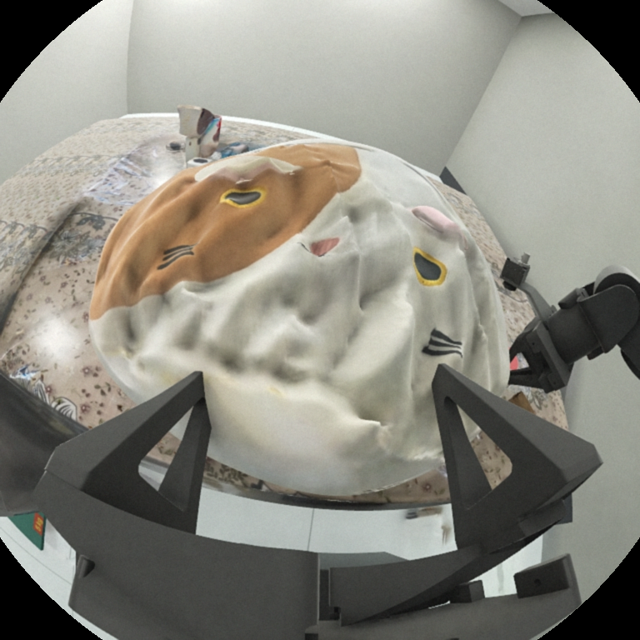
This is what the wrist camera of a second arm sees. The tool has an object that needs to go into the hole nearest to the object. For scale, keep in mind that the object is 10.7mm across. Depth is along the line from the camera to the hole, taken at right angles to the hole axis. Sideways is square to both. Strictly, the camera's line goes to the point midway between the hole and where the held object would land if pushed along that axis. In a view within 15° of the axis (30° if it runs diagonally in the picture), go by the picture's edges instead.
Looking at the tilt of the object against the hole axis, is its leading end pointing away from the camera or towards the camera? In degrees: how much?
Hard to tell from this view: somewhere between 23° towards and 7° away. I'd look again from closer, or from another side.
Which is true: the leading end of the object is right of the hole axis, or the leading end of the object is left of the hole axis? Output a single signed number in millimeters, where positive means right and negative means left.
-0.4
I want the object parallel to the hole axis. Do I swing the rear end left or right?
right
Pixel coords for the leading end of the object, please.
(509, 385)
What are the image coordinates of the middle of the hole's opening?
(516, 395)
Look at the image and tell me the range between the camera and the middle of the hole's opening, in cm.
36.8 cm
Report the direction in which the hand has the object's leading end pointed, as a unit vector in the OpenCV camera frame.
[0.55, 0.45, -0.71]
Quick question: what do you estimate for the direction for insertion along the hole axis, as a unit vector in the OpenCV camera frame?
[0.47, 0.78, -0.40]
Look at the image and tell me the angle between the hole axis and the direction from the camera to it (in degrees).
77°
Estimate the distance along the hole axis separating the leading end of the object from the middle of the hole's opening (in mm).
16.8 mm
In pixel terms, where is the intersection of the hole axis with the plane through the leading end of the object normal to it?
(509, 384)
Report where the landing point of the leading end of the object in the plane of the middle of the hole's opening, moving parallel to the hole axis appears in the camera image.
(516, 395)
